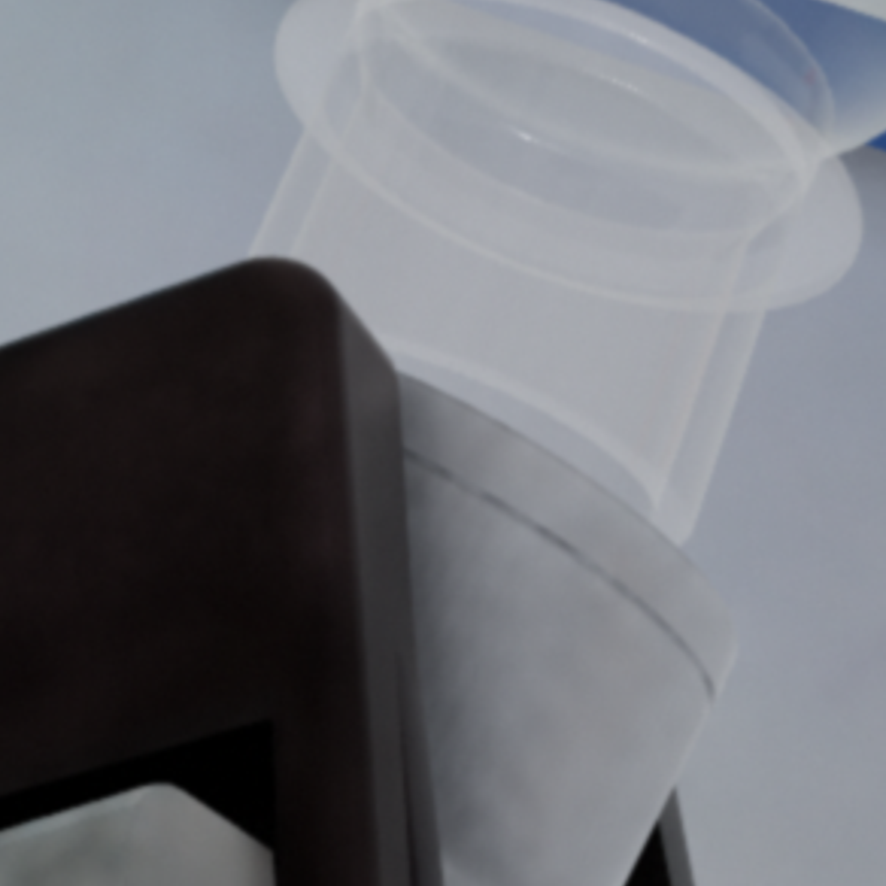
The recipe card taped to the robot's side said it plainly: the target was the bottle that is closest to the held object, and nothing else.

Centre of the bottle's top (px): (442, 446)
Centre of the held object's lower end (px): (429, 497)
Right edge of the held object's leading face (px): (732, 658)
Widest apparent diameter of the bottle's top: 517 px
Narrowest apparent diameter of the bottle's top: 154 px
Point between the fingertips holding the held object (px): (315, 539)
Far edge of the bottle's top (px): (417, 511)
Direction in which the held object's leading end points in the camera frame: [0.46, -0.79, 0.40]
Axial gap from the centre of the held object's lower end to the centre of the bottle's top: 2.6 mm
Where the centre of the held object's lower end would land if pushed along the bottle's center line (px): (447, 450)
